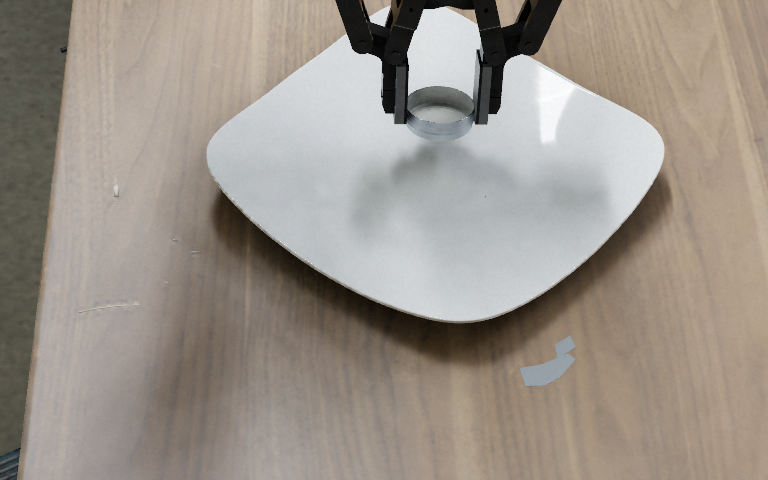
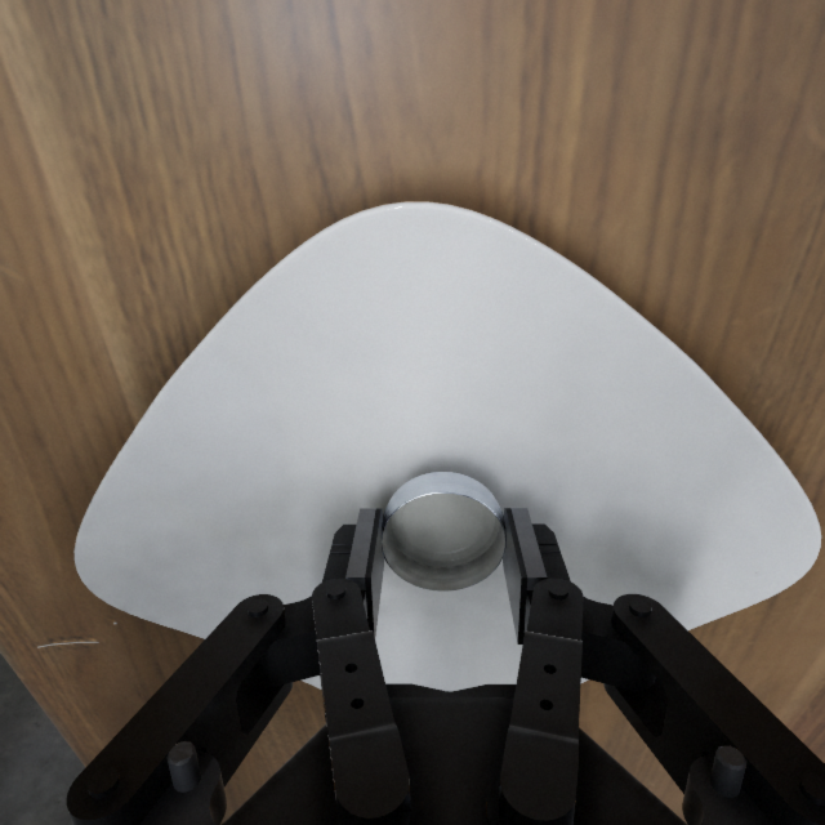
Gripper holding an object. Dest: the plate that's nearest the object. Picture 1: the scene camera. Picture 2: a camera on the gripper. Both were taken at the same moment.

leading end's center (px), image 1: (438, 124)
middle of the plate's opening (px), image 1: (438, 159)
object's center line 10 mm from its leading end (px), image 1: (439, 108)
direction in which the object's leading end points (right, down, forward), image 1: [-0.04, 0.81, 0.59]
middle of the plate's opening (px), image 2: (439, 543)
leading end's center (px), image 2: (442, 518)
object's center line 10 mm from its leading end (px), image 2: (443, 537)
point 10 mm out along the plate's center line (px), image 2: (439, 566)
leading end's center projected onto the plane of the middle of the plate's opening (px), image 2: (442, 502)
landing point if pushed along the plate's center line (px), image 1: (438, 133)

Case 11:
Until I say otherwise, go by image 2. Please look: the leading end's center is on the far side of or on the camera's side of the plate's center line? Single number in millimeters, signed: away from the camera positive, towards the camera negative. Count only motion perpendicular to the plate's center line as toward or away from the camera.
-20.9

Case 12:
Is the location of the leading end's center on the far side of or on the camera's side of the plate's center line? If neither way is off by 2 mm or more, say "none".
camera's side

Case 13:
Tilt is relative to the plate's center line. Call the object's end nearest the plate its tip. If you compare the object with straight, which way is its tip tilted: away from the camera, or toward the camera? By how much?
Away from the camera, 10 degrees
